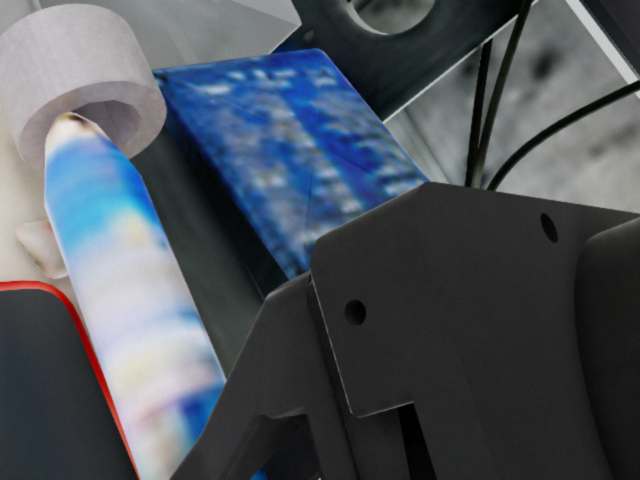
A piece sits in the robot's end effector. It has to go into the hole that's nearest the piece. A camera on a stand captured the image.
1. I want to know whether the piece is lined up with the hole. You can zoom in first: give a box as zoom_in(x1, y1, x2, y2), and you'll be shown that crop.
zoom_in(0, 0, 380, 380)
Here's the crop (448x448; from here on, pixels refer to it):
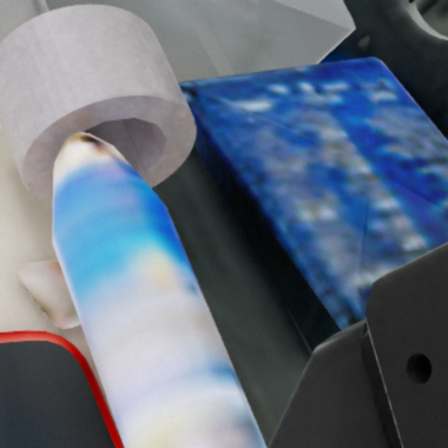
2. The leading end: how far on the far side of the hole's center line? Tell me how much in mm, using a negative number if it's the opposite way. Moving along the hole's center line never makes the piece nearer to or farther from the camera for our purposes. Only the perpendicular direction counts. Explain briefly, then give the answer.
Leading end at (78, 141), hole at (112, 154)
Gap along the axis ≈ 0.8 mm
Pushed straight in, it lands at (77, 138)
Its miss has a component of 27.3 px toward the camera
Scale that way ≈ 2.65 px/mm
Offset = 27.3 / 2.65 = 10.3 mm
Final answer: -10.3
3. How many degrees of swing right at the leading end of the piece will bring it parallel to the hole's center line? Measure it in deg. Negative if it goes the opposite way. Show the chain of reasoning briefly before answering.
Leading end at (78, 141)
50 mm back along its center line: (154, 338)
If it were straight, that would be at (158, 338)
The difference has a component of 3.4 px left
At about 5.23 px/mm, that's 3.4 / 5.23 = 0.7 mm
Its back end leans asin(0.7 / 50) = 1° that way, so its leading end points right
Final answer: -1
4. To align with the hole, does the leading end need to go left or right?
Right
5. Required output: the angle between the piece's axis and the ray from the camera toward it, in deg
54°
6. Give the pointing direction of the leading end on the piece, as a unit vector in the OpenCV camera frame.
[-0.42, -0.83, 0.36]
